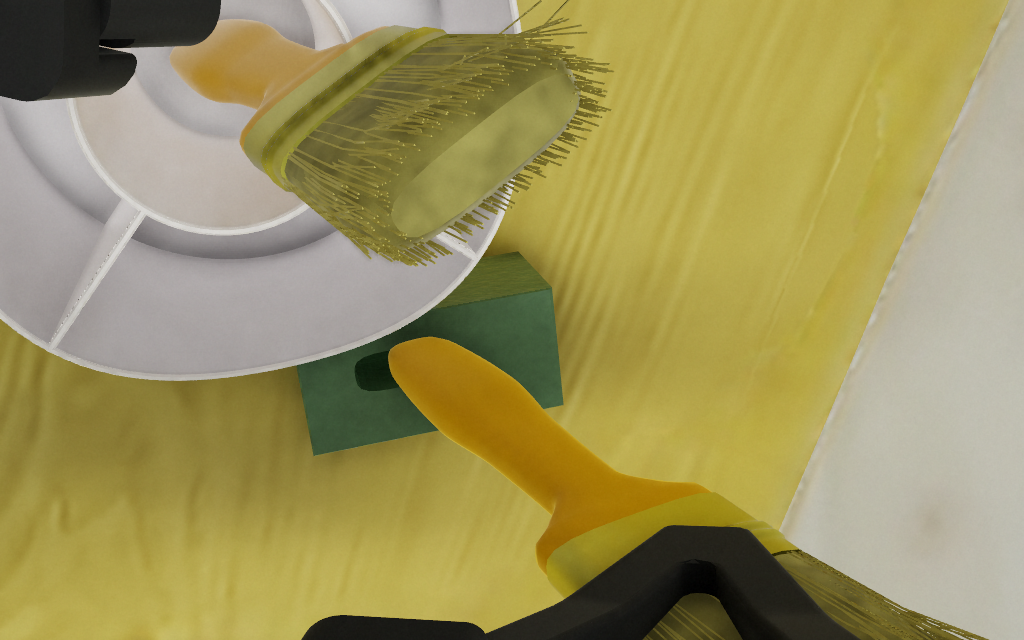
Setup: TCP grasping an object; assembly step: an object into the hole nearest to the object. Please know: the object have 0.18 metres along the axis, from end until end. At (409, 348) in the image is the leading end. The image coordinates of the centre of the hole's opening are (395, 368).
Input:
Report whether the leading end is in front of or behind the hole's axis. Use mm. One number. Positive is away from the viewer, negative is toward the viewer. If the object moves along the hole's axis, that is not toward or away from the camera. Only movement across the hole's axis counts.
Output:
-6.8
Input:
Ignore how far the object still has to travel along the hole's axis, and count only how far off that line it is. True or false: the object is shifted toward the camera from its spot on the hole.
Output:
True
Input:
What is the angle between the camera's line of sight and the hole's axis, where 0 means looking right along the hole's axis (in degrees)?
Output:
23
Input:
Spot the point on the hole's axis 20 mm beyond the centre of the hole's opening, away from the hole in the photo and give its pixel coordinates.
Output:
(405, 396)
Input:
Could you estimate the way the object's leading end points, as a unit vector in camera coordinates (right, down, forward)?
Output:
[-0.43, -0.27, 0.86]
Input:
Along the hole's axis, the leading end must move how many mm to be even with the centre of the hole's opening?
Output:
7.3 mm
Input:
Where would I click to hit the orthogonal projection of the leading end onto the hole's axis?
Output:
(398, 378)
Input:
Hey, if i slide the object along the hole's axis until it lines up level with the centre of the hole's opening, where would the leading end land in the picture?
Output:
(406, 339)
